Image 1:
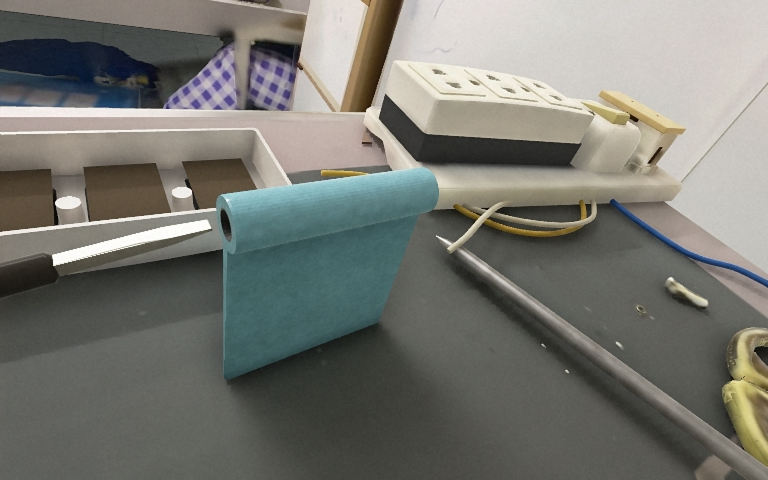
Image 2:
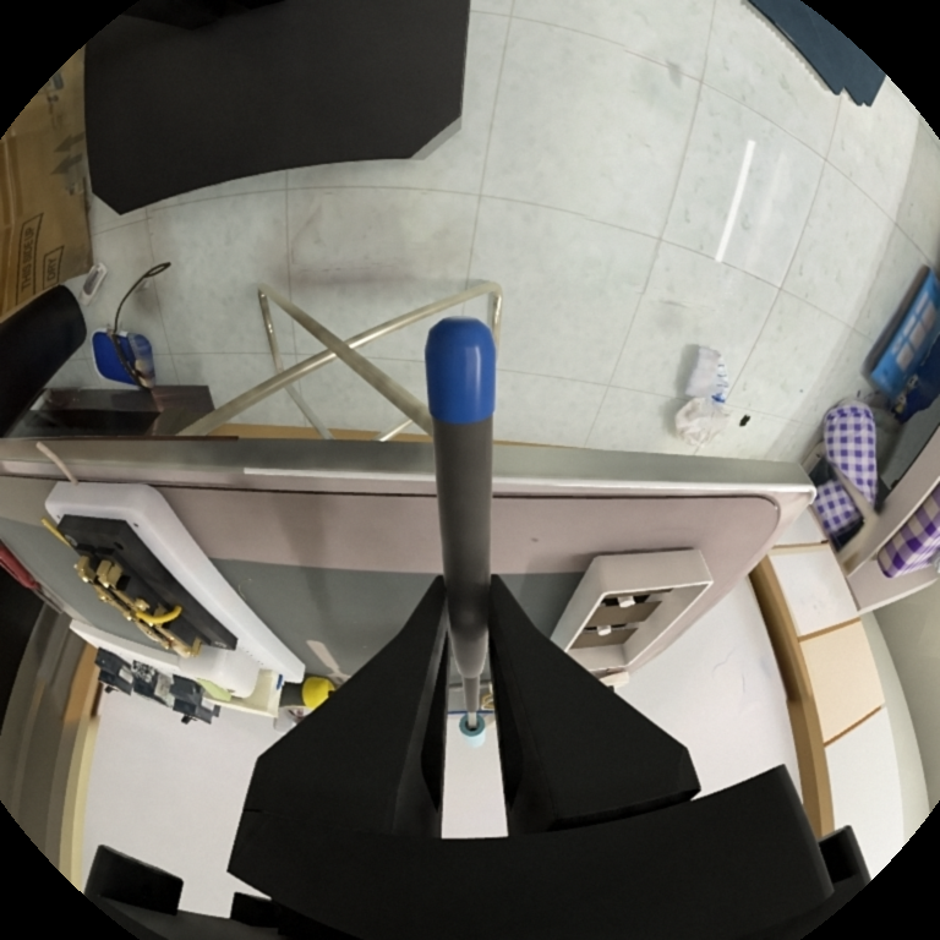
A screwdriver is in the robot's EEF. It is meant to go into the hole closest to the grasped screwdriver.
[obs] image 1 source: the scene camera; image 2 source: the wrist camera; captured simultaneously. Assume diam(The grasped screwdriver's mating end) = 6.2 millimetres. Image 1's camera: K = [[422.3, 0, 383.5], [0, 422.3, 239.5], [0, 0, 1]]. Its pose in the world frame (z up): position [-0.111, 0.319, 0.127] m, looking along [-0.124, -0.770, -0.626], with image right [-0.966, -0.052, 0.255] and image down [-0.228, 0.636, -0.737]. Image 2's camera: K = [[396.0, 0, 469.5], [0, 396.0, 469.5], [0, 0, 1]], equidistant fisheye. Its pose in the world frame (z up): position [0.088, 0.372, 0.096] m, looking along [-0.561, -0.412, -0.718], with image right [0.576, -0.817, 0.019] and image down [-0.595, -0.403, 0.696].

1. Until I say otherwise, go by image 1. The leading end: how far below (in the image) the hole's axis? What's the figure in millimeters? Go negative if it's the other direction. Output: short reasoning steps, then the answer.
Leading end at x=210, y=224, hole at x=225, y=224
Gap along the axis ≈ 3.2 mm
Pushed straight in, it lands at x=225, y=222
Its miss has a component of 2.8 px up in the image
Scale that way ≈ 4.53 px/mm
Offset = 2.8 / 4.53 = 0.6 mm
Answer: -0.6
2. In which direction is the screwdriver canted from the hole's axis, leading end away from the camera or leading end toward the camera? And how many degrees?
6 deg toward
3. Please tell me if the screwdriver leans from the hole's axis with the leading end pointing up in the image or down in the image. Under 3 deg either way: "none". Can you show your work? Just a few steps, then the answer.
Leading end at x=210, y=224
30 mm back along its center line: x=43, y=269
If it were straight, that would be at x=35, y=255
The difference has a component of 15.4 px down in the image
At about 5.56 px/mm, that's 15.4 / 5.56 = 2.8 mm
Its back end leans asin(2.8 / 30) = 5° that way, so its leading end points up in the image
Answer: up
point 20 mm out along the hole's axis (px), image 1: x=122, y=243
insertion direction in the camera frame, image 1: [0.80, -0.20, 0.56]
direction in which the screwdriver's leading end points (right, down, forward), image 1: [0.84, -0.29, 0.46]
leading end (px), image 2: x=472, y=724
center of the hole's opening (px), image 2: x=472, y=724
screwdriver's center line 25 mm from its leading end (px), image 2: x=471, y=709
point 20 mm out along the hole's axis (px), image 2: x=471, y=718
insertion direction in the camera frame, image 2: [0.03, 0.72, 0.70]
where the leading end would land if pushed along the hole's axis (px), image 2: x=472, y=725
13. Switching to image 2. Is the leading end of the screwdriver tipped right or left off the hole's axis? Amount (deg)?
1 deg left
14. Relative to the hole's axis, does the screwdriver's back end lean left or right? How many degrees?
1 deg right
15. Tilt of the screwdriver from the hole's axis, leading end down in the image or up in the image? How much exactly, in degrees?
8 deg down
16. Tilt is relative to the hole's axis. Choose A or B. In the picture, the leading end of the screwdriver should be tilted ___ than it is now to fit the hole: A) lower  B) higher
B
